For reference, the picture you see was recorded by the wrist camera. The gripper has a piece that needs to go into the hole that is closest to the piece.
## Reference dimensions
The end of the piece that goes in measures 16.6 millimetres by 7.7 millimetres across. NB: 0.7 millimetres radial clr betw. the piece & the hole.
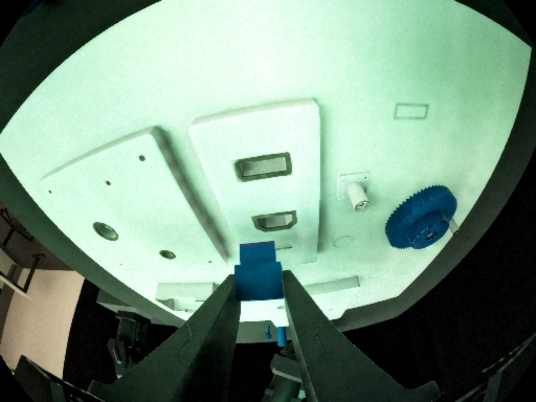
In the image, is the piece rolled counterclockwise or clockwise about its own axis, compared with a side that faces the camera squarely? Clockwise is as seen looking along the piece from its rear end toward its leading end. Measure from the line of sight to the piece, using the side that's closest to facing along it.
counterclockwise
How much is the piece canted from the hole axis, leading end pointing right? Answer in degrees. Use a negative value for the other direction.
-1.0
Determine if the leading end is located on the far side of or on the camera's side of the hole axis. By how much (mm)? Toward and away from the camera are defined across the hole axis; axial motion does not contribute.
camera's side, 4 mm
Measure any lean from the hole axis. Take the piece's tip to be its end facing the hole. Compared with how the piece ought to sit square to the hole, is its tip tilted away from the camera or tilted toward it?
Toward it
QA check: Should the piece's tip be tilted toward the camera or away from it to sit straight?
The tip should be tilted 15.9° away from the camera.
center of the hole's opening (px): [275, 222]
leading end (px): [258, 244]
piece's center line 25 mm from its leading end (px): [261, 296]
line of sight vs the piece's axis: 72.9 degrees
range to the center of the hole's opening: 11.6 cm
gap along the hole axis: 16 mm
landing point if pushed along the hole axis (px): [257, 219]
